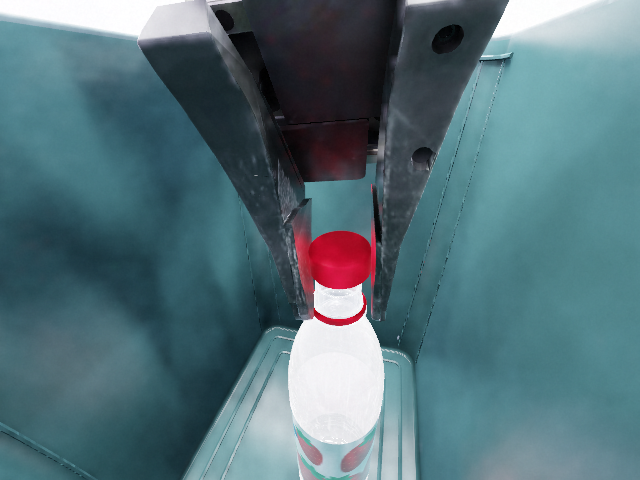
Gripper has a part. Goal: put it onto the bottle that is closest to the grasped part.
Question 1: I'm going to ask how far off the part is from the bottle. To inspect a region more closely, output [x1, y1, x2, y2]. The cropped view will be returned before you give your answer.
[290, 210, 390, 310]
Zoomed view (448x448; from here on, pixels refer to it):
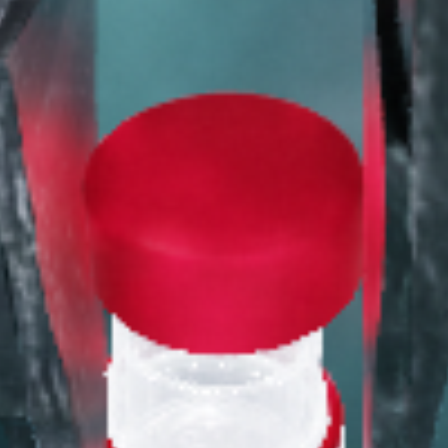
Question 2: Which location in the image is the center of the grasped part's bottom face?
(225, 257)
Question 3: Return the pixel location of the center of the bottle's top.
(216, 322)
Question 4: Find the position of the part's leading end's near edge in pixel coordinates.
(224, 358)
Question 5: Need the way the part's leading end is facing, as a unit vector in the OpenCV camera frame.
[0.08, 0.81, 0.59]
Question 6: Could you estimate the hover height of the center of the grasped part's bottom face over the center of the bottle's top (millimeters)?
7.7 mm
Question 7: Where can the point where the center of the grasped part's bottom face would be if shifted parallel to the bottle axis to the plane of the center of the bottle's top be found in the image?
(224, 309)
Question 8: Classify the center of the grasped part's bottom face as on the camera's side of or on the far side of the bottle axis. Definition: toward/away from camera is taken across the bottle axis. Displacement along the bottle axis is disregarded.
far side
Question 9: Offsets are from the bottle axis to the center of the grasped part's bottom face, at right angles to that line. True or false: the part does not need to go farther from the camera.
True
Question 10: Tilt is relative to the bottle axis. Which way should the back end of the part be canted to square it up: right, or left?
It should be canted right.
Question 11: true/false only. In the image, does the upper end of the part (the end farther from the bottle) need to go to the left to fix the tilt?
false
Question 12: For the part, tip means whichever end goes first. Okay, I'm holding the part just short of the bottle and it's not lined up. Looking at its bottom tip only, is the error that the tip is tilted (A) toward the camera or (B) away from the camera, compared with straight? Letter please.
B
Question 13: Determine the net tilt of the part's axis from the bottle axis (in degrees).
7°
